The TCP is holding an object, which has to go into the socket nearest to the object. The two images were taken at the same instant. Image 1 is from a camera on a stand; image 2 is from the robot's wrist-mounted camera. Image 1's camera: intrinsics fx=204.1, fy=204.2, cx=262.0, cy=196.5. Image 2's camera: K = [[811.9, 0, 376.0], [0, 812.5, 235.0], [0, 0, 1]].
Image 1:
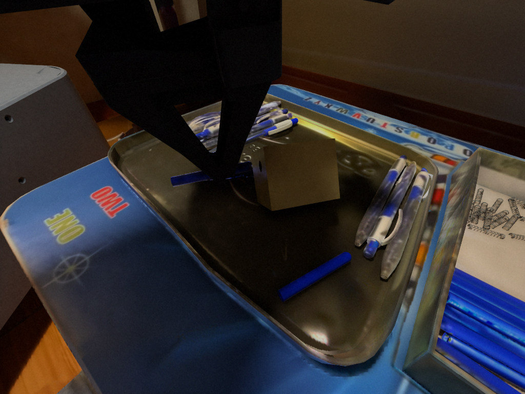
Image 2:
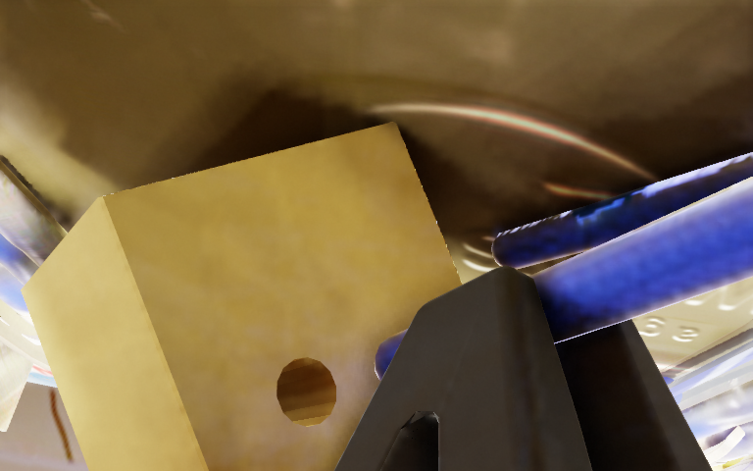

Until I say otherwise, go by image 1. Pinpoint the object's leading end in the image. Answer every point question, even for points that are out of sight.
(252, 165)
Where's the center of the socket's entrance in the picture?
(260, 166)
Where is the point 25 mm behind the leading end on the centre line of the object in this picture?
(218, 172)
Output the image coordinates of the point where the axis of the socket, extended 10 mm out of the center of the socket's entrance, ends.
(246, 168)
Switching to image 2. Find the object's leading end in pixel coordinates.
(390, 367)
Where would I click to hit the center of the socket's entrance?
(307, 391)
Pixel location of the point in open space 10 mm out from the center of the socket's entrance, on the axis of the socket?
(349, 381)
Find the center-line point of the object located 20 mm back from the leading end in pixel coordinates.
(496, 326)
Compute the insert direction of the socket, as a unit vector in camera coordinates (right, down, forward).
[-0.53, 0.26, 0.81]
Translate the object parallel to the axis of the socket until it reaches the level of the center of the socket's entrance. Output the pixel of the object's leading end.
(374, 371)
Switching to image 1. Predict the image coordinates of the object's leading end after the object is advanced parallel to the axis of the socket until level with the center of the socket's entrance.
(257, 164)
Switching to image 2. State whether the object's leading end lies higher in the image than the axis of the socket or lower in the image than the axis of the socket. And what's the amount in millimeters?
0.5 mm higher
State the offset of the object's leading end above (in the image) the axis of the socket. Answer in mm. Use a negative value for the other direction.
0.5
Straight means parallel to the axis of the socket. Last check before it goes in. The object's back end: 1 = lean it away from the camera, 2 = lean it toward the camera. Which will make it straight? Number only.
2
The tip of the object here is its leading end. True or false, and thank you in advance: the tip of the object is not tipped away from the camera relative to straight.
True
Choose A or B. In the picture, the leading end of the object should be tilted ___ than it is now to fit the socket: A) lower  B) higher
B
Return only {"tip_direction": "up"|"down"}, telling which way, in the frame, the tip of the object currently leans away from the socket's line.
{"tip_direction": "down"}
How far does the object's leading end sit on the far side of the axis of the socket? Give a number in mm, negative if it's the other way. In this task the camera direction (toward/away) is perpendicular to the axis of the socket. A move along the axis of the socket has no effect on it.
9.9
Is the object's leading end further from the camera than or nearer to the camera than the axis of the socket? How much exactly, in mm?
9.9 mm further
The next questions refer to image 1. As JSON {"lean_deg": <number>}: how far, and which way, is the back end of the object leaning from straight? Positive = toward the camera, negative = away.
{"lean_deg": -3}
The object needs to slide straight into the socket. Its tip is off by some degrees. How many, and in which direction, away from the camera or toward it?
3 degrees, toward the camera.
